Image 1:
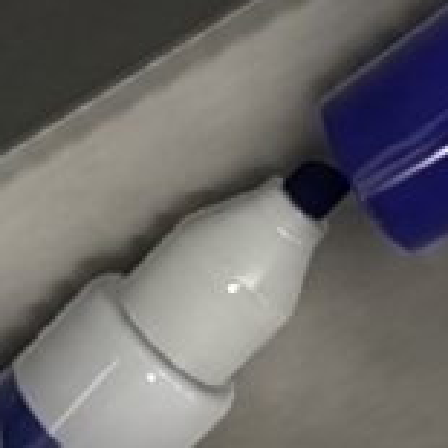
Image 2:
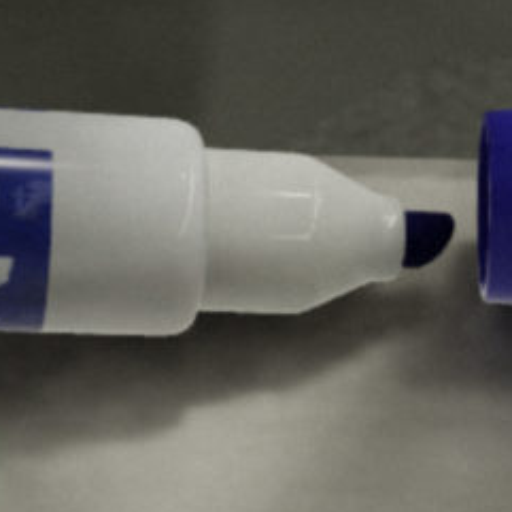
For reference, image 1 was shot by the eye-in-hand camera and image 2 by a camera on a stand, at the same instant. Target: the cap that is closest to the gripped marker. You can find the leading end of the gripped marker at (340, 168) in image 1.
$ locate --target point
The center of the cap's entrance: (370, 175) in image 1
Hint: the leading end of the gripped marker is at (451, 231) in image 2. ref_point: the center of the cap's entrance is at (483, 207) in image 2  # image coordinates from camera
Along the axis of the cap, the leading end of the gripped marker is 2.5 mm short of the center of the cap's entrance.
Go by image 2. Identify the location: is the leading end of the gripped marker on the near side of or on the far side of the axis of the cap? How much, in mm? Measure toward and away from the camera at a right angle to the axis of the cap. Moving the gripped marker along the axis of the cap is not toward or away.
far side, 2 mm
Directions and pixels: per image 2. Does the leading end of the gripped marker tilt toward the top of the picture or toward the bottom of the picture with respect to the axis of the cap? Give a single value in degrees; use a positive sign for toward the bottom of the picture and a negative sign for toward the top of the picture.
3
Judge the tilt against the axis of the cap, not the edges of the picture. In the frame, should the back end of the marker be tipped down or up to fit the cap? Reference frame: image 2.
down
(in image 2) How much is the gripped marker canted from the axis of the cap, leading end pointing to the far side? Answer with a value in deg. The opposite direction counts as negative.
15
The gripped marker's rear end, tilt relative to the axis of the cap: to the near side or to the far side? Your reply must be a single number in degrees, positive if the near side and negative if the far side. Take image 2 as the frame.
15
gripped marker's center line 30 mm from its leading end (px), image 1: (111, 399)
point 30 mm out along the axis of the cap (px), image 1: (95, 340)
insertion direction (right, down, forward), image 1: [0.78, -0.47, -0.42]
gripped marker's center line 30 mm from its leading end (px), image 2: (90, 213)
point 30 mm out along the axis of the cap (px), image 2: (118, 209)
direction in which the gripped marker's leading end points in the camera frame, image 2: [0.98, 0.02, 0.22]
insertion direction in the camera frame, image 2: [1.00, 0.00, -0.04]
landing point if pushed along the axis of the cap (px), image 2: (481, 231)
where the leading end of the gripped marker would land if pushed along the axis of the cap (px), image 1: (364, 153)
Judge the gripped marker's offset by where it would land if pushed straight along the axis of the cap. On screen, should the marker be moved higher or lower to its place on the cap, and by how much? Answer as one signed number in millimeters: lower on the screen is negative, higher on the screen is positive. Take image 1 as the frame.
-2 mm
